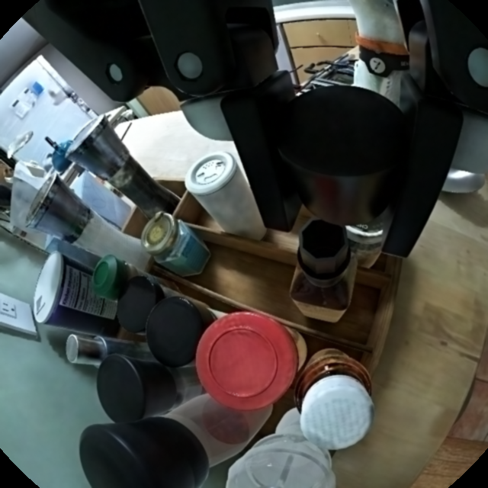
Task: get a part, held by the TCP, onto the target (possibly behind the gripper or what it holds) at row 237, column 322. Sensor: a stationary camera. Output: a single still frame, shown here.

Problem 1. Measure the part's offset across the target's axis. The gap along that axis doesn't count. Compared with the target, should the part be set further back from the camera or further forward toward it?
Further back
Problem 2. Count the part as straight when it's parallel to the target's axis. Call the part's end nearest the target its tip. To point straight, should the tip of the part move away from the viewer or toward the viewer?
toward
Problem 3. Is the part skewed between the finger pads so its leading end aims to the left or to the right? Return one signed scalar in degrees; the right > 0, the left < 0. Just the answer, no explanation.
0
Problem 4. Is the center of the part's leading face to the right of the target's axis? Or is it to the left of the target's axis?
right
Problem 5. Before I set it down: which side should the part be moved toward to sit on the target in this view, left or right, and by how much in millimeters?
Left, 7 millimeters
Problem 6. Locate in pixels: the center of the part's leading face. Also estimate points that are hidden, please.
(344, 179)
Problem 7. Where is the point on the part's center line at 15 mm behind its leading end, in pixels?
(343, 137)
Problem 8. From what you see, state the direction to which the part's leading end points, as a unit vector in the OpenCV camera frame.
[0.39, 0.33, 0.86]
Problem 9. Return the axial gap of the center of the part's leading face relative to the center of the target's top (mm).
37
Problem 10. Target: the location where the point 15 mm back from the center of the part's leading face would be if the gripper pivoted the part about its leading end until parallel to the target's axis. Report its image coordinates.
(344, 133)
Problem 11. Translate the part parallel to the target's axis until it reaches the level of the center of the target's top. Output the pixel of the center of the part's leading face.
(340, 241)
